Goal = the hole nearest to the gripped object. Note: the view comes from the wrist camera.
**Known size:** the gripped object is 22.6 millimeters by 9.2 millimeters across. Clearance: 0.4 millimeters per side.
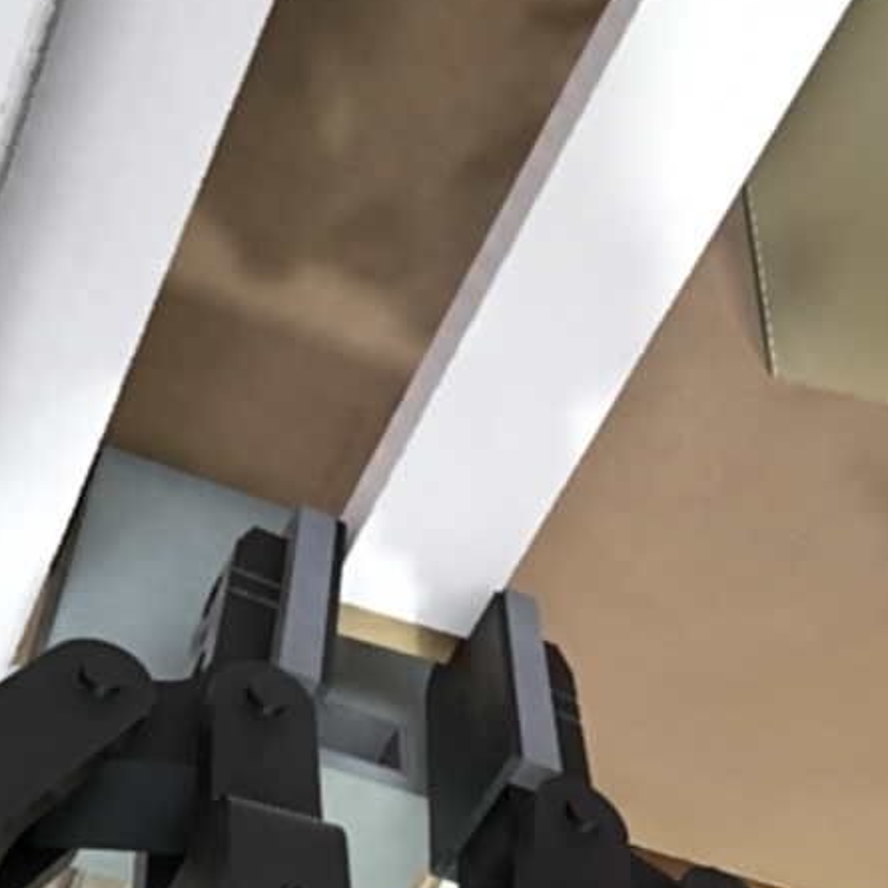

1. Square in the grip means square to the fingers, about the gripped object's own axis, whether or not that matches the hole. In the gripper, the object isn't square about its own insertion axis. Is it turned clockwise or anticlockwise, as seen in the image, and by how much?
anticlockwise, 8°

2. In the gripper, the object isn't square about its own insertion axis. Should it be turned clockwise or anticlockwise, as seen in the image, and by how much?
clockwise, 8°

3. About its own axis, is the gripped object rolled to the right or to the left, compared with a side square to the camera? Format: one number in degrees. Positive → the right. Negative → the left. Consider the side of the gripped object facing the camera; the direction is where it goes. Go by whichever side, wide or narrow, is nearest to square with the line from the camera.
25

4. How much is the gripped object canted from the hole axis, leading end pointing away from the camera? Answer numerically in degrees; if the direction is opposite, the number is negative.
-2

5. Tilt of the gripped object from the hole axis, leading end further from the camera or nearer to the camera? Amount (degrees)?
2 degrees nearer

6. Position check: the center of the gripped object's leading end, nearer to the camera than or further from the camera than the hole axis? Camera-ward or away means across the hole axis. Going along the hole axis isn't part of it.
Further

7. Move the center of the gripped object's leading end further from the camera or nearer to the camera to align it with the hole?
Nearer

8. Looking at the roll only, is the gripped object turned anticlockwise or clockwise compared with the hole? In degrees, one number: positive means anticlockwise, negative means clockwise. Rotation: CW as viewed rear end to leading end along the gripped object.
6

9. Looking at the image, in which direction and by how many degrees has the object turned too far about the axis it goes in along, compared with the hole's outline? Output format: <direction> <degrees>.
counterclockwise 6

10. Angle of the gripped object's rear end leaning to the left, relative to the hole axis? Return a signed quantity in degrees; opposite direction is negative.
-1

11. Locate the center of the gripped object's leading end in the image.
[376, 635]

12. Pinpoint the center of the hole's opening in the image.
[326, 725]

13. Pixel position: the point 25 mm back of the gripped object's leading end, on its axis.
[454, 494]

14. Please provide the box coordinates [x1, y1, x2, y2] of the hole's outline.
[249, 679, 401, 771]

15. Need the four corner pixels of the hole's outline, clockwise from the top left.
[252, 679], [398, 726], [401, 771], [249, 724]

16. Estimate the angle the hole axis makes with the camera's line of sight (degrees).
53

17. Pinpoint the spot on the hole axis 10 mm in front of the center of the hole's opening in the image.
[353, 674]

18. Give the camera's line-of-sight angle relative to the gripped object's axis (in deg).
59

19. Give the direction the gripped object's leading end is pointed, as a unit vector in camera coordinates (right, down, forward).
[-0.42, 0.82, 0.39]

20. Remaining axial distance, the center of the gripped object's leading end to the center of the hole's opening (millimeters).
16.5 mm

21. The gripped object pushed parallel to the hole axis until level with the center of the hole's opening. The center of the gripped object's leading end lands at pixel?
[331, 720]

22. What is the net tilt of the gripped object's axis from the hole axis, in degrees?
2
